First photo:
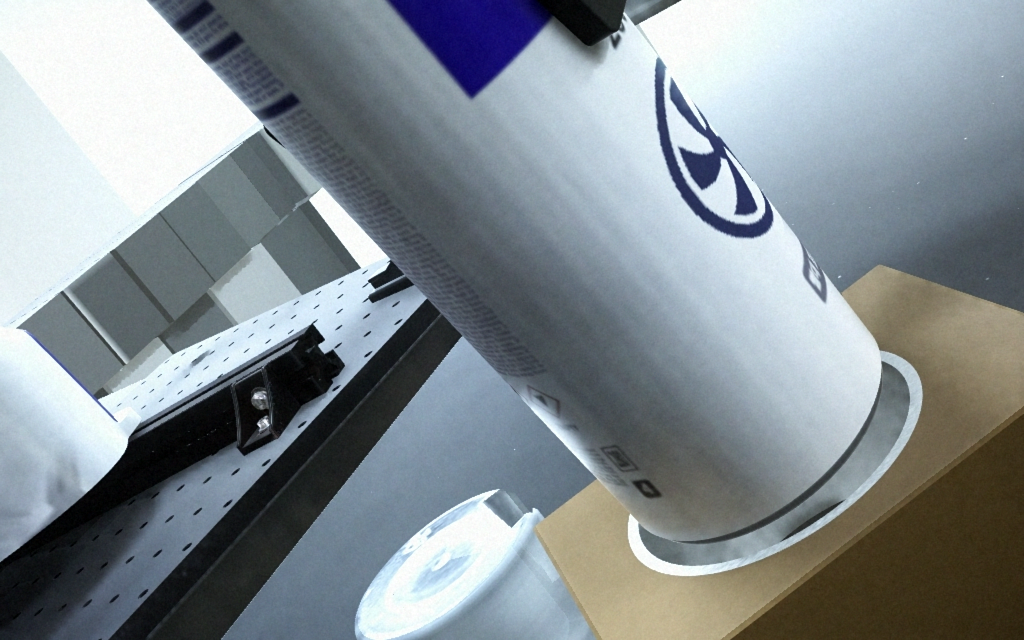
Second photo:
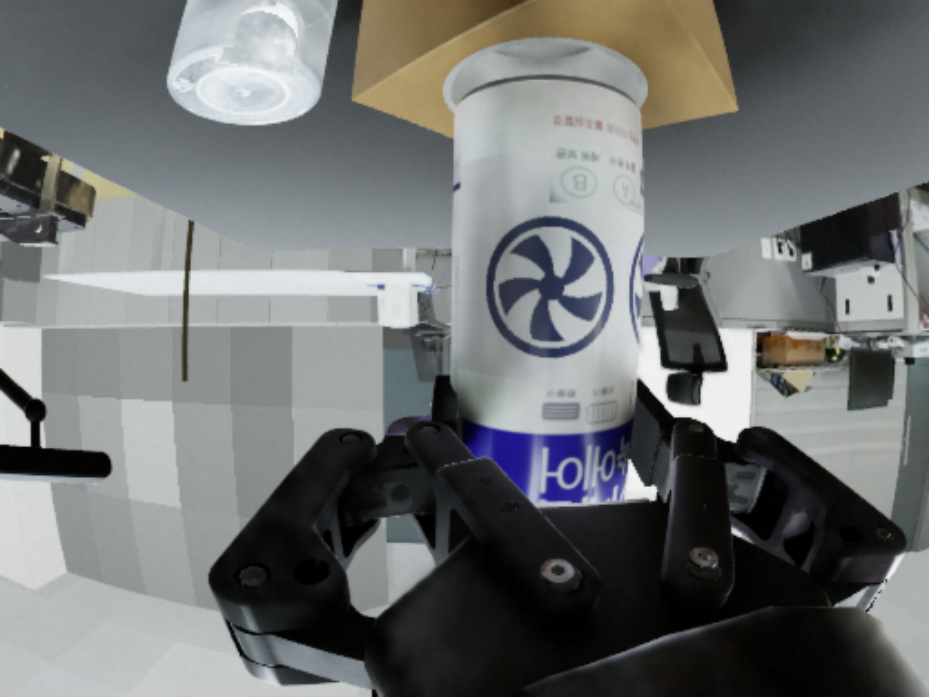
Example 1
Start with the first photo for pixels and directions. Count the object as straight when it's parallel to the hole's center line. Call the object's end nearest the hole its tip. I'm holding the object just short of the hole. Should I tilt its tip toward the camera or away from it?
Toward the camera.
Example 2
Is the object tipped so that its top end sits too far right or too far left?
left
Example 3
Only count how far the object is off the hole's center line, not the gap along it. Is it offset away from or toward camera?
Away
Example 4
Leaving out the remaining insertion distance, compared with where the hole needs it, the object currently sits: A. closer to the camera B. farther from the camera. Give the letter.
B
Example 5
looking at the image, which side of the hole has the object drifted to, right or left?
right
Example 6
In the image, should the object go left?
Yes
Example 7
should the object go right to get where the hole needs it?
no
